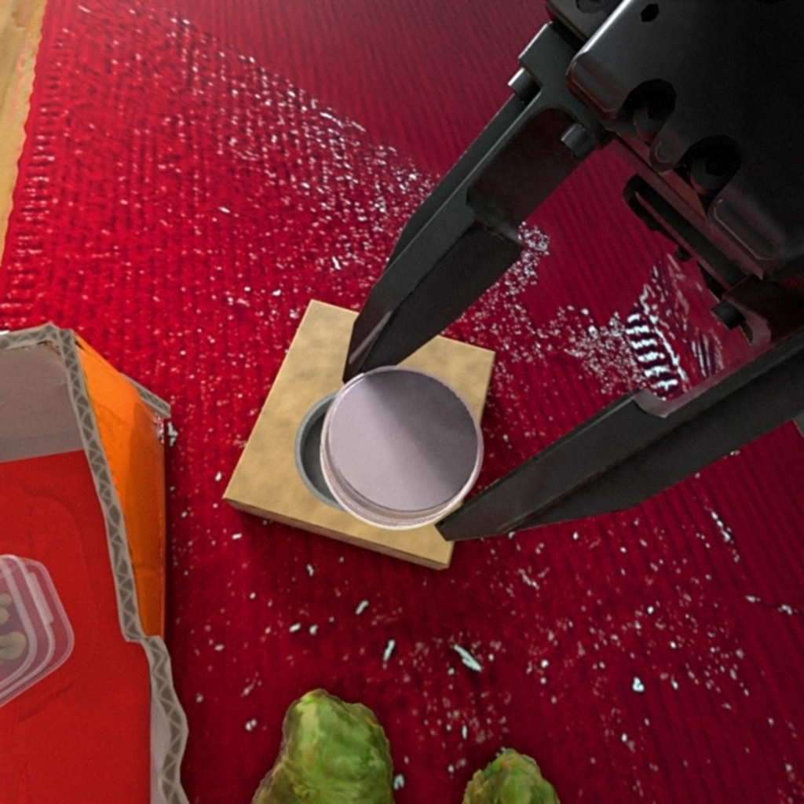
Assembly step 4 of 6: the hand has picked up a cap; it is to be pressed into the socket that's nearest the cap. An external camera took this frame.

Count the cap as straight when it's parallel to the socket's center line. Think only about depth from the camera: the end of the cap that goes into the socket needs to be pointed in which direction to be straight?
Away from the camera
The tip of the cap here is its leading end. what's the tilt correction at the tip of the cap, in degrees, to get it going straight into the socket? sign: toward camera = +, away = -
-3°
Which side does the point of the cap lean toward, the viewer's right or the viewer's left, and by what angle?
The viewer's left, 5°
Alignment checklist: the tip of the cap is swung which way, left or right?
left
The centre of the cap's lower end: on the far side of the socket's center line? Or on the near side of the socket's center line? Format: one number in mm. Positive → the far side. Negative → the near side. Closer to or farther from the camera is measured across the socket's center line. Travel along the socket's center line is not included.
-12.5
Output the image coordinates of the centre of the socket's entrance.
(361, 446)
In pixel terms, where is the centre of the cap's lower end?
(395, 454)
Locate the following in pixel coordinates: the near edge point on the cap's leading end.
(388, 530)
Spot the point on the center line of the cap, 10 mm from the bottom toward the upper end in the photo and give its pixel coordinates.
(403, 440)
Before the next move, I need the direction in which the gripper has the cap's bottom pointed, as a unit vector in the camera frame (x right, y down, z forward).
[-0.19, 0.43, 0.88]
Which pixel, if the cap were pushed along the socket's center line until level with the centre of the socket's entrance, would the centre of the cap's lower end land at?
(387, 485)
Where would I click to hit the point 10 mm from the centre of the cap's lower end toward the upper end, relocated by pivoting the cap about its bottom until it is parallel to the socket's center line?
(399, 442)
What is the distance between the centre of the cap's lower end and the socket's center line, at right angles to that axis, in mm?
16.3 mm
